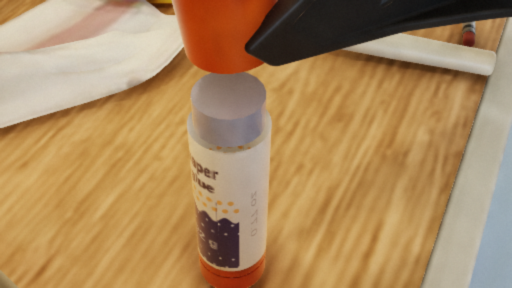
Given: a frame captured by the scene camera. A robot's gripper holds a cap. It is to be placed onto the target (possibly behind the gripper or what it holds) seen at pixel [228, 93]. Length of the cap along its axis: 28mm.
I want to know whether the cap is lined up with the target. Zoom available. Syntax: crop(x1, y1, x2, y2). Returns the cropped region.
crop(160, 0, 360, 200)
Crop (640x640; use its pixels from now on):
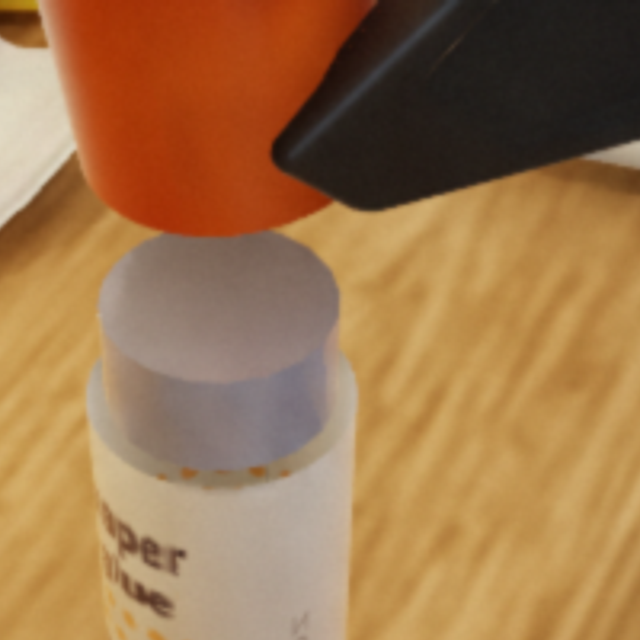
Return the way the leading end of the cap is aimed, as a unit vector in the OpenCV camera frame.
[0.13, 0.65, 0.75]
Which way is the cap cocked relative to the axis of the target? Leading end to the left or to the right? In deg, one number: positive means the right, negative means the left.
8
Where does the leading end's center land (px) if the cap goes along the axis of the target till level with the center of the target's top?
(239, 292)
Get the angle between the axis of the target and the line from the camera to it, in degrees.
49
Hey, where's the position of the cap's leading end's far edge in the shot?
(232, 31)
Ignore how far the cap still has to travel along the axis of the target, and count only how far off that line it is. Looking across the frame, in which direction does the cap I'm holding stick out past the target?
To the right.
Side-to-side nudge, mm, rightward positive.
-1.9 mm
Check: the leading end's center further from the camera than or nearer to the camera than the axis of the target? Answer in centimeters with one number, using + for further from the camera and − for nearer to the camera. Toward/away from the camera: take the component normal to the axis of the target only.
0.09
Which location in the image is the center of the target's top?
(218, 299)
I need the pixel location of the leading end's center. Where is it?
(236, 129)
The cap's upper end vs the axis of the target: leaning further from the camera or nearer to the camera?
nearer
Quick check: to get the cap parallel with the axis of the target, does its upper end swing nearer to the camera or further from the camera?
further
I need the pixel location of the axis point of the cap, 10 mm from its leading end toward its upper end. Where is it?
(217, 33)
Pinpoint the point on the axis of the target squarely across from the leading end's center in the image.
(214, 136)
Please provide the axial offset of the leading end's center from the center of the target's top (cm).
1.81
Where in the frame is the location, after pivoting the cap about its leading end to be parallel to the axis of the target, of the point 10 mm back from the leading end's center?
(234, 28)
